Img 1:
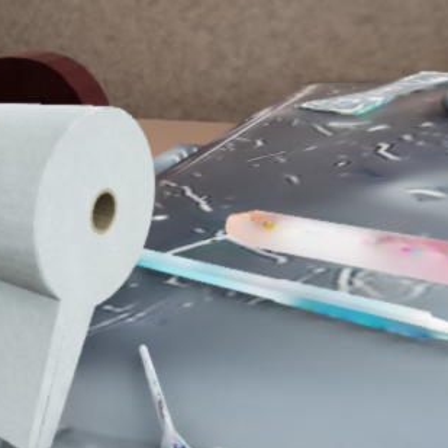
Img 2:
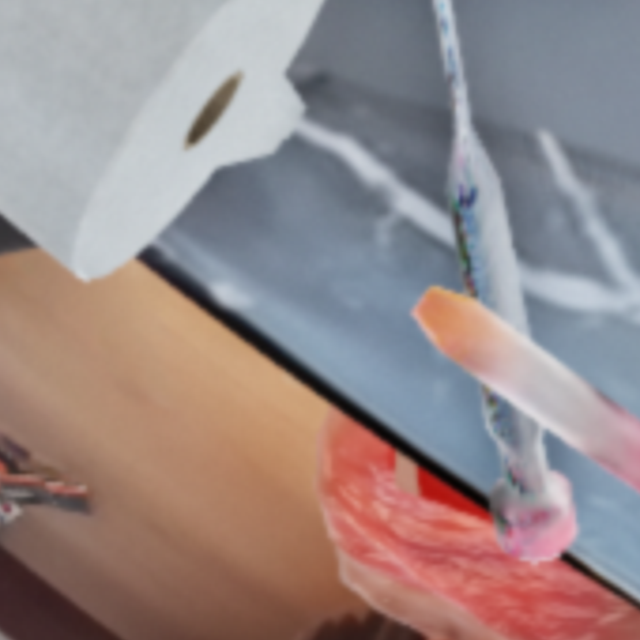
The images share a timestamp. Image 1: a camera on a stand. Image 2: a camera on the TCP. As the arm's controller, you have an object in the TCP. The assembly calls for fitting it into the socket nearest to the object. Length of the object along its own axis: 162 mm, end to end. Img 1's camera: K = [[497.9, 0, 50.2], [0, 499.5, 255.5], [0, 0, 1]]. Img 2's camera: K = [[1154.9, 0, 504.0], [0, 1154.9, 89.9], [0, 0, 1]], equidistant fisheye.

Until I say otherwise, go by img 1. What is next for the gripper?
Shift the object 2 mm toward the bottom of the picture and 3 mm away from the viewer. Then guide it straight in.
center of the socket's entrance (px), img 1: [104, 211]
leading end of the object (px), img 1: [229, 224]
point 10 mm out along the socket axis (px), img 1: [137, 218]
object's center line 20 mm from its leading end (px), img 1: [333, 242]
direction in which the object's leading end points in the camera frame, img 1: [-0.74, -0.21, 0.64]
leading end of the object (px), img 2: [422, 299]
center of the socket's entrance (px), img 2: [213, 111]
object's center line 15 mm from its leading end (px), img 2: [522, 373]
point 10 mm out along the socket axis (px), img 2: [277, 159]
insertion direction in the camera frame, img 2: [-0.81, -0.58, 0.02]
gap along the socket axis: 34 mm
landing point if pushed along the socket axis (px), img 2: [194, 132]
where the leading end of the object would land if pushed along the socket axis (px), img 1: [99, 201]
